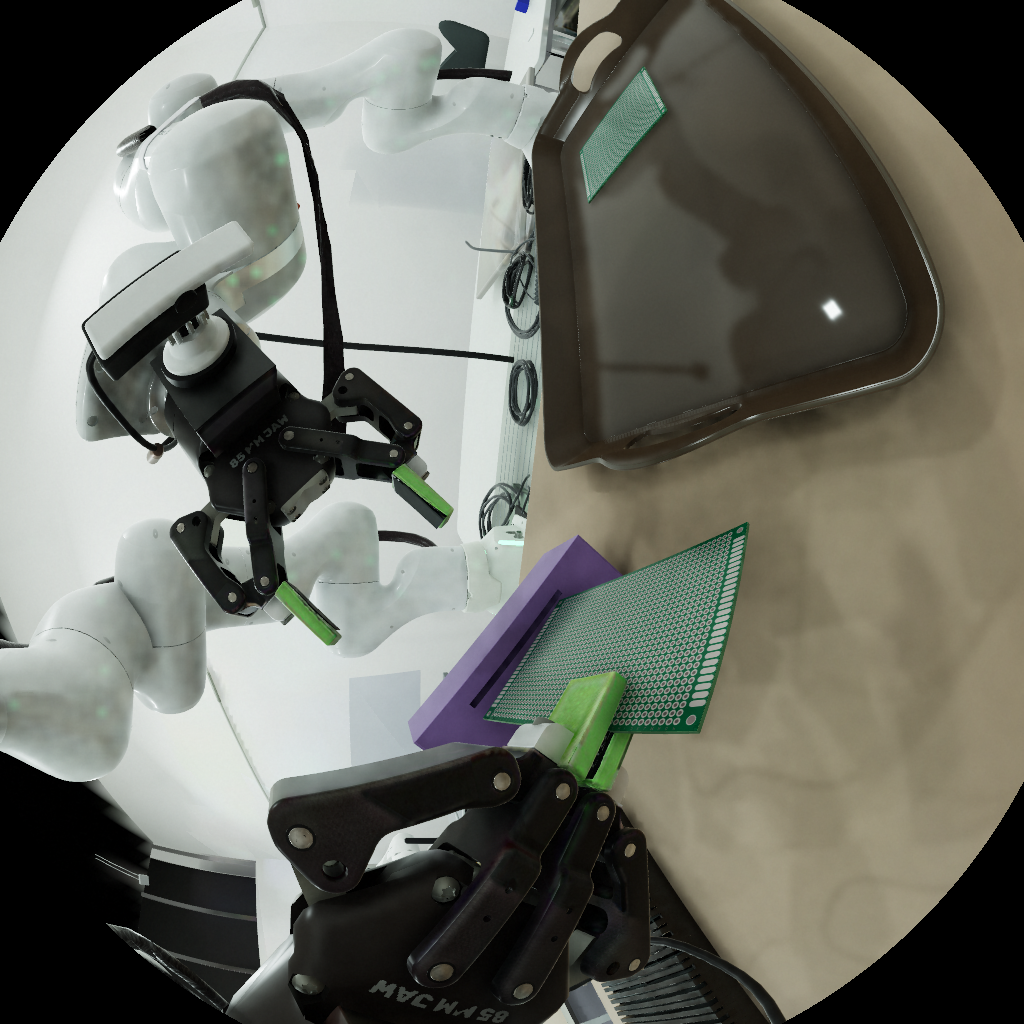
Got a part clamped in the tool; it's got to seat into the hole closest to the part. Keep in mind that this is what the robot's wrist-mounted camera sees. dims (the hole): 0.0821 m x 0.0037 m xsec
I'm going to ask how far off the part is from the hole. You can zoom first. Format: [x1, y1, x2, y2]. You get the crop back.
[390, 420, 800, 830]
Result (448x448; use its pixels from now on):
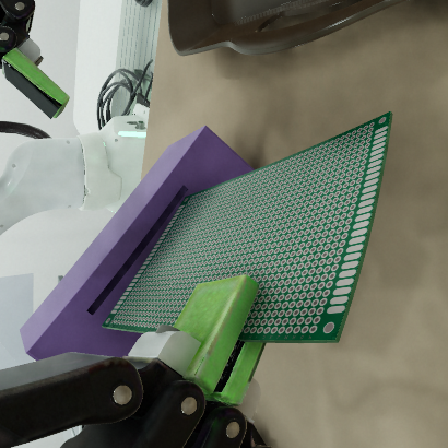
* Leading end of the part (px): (148, 258)
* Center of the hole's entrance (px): (140, 248)
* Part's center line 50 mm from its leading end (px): (215, 245)
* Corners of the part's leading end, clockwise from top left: (185, 196), (187, 198), (103, 327), (101, 325)
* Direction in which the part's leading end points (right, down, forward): [-0.48, 0.39, 0.79]
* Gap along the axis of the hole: 11 mm
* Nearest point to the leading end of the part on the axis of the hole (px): (147, 248)
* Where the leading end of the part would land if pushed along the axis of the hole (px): (140, 257)

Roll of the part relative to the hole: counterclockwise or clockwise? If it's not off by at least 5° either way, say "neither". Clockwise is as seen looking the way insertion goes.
neither

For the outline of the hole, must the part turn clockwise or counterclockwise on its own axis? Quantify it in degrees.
0°

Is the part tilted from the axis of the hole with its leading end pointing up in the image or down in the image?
Down

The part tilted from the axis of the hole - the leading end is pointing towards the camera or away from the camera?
Towards
